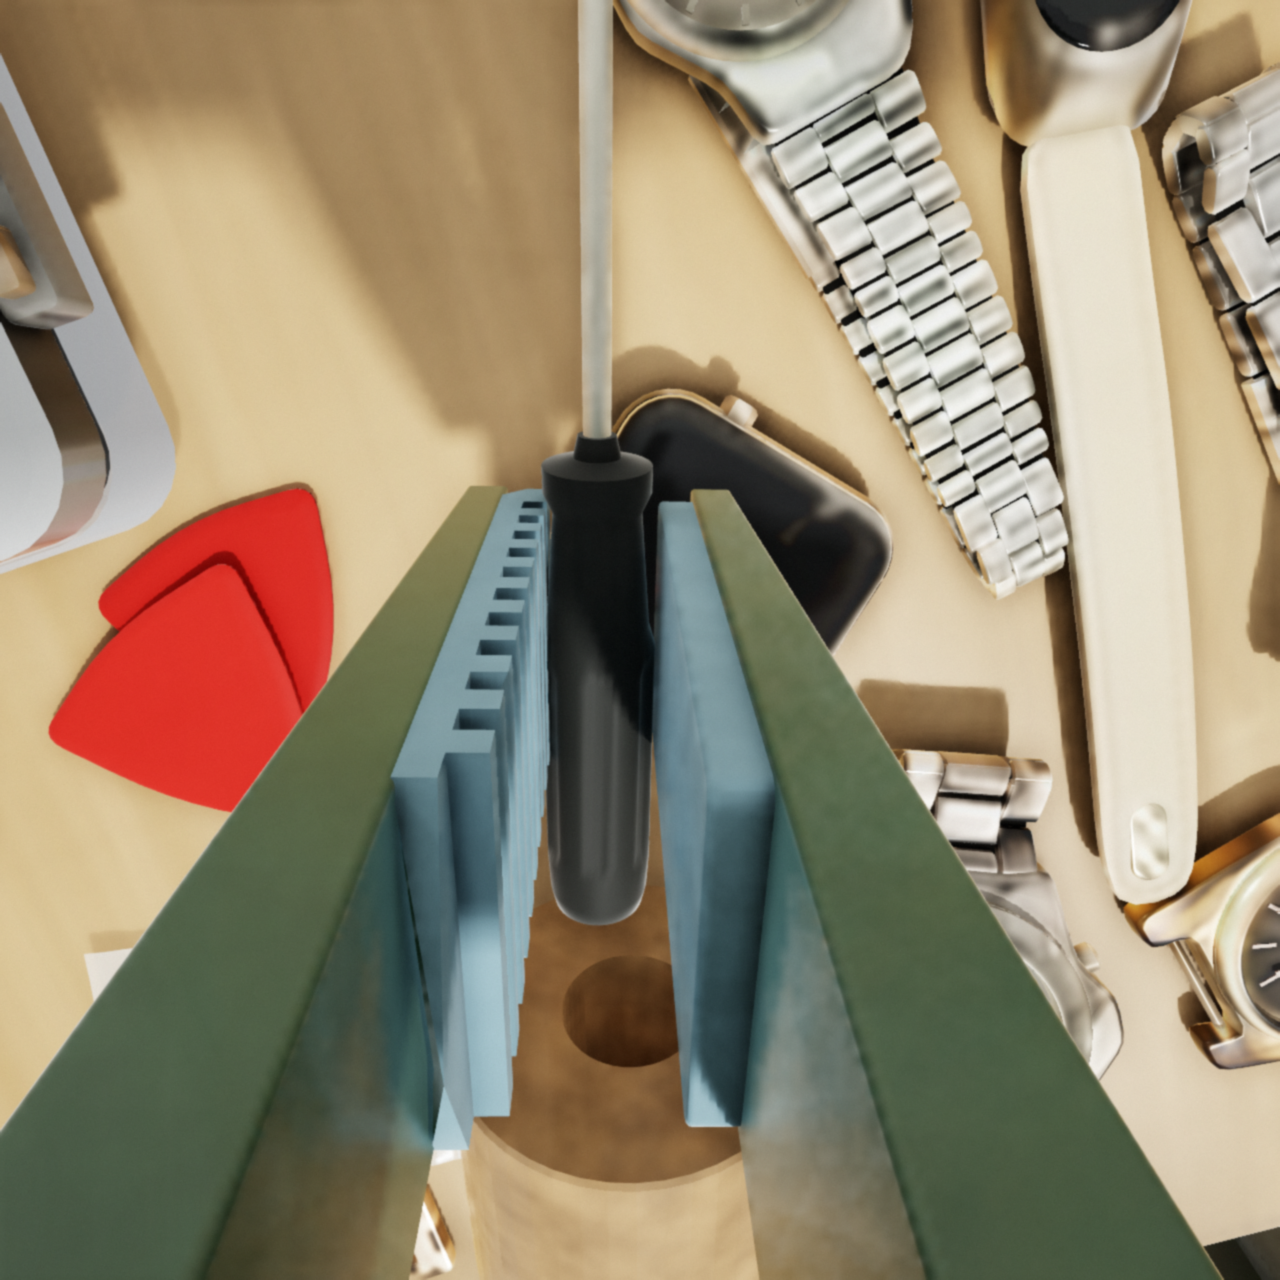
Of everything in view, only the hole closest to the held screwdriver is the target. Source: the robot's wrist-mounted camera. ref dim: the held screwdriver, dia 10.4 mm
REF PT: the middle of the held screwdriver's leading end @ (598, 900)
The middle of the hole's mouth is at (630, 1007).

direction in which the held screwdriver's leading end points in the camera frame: [-0.02, 0.89, 0.46]
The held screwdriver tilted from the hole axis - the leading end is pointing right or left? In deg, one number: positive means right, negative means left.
-1
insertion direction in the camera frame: [0.00, 0.90, 0.44]
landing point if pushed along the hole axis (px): (601, 973)
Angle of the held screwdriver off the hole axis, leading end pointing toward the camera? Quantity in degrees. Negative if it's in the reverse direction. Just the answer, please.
-1
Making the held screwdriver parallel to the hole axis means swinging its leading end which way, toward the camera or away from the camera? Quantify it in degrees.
toward, 1°
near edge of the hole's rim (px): (633, 1067)
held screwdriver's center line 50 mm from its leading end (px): (596, 435)
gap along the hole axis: 10.6 mm
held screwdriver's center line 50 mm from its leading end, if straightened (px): (584, 432)
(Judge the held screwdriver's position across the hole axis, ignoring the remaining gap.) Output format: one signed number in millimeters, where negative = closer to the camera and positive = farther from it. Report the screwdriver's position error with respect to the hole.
4.9
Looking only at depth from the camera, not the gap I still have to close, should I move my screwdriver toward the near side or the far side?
Toward the near side.
